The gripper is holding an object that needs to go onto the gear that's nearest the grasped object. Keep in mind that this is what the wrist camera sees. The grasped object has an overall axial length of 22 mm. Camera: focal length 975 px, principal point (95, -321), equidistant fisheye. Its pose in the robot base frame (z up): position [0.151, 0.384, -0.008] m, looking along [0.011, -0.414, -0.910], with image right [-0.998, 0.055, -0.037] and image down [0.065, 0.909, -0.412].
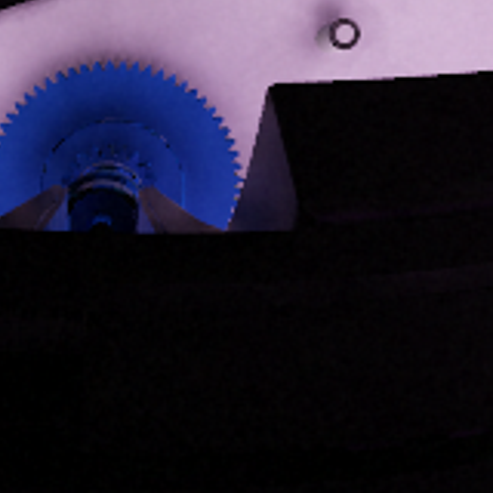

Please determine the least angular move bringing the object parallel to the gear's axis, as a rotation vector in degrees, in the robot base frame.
[4, 0, 0]
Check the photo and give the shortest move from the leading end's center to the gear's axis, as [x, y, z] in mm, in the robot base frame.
[0.3, 2.0, 0.0]
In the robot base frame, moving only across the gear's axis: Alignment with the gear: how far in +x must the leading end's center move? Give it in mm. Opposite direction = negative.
0.3
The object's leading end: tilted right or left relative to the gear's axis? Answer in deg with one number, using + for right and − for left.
-1
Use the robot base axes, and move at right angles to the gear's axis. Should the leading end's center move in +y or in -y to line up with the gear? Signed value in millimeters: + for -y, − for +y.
-2.0
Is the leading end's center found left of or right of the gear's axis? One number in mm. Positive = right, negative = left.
0.2
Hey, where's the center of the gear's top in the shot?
(107, 199)
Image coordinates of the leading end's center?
(103, 207)
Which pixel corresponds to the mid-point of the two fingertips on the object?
(99, 205)
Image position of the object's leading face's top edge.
(103, 168)
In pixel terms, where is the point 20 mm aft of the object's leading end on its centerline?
(101, 230)
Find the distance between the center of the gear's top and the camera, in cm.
21.1 cm
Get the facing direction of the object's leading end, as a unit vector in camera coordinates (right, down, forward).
[0.03, 0.34, 0.94]
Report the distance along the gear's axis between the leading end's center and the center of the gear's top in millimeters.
Unclear from nearly end-on: about 13 to 36 mm. A look from the side would settle it.
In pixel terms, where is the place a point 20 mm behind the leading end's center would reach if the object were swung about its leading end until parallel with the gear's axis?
(100, 222)
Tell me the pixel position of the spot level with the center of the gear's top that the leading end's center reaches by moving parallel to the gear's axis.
(108, 190)
